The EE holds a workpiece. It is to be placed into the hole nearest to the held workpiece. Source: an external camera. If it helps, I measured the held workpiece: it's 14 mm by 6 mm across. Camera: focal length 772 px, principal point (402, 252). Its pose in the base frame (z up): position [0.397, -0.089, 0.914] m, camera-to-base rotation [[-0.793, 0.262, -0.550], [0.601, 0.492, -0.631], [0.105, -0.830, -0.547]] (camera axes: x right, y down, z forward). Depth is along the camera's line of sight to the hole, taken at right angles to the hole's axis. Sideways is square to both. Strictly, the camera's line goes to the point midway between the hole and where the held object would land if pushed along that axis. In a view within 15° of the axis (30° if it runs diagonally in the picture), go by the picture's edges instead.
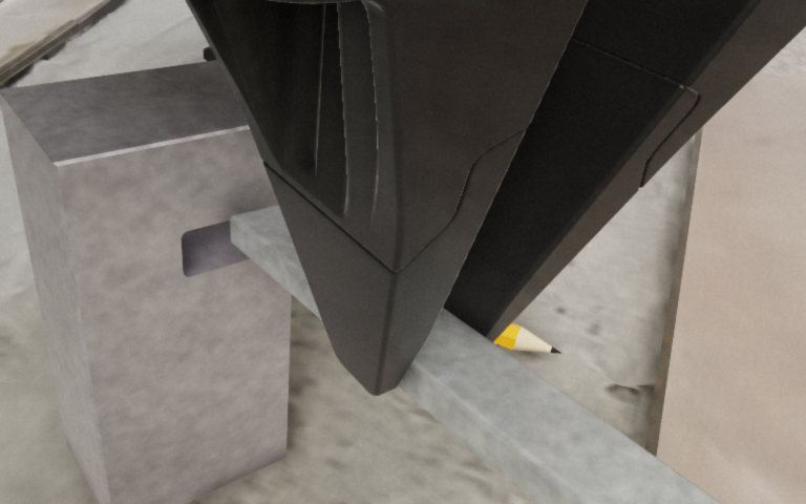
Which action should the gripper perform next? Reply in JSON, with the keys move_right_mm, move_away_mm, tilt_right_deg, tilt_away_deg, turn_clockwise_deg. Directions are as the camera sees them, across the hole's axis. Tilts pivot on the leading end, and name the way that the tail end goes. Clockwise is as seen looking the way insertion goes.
{"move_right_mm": -7.9, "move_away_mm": 2.1, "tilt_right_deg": -4, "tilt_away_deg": 5, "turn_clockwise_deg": -2}
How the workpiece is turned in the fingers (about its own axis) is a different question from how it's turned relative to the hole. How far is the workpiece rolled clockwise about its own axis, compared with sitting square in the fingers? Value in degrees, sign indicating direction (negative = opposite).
1.6
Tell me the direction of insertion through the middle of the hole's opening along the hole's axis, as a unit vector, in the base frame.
[0.00, -1.00, 0.00]
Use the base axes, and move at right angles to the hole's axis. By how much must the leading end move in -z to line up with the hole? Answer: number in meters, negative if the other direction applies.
0.0063
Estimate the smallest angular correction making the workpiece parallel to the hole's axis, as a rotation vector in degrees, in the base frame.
[-6, 0, 0]
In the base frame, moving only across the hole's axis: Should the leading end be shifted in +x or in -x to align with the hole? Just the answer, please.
+x
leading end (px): (261, 221)
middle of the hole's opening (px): (226, 243)
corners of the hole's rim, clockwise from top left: (180, 233), (268, 209), (268, 253), (183, 278)
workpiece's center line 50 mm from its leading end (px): (424, 347)
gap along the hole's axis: 0.0046 m
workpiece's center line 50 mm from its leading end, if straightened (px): (421, 374)
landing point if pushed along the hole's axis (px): (250, 210)
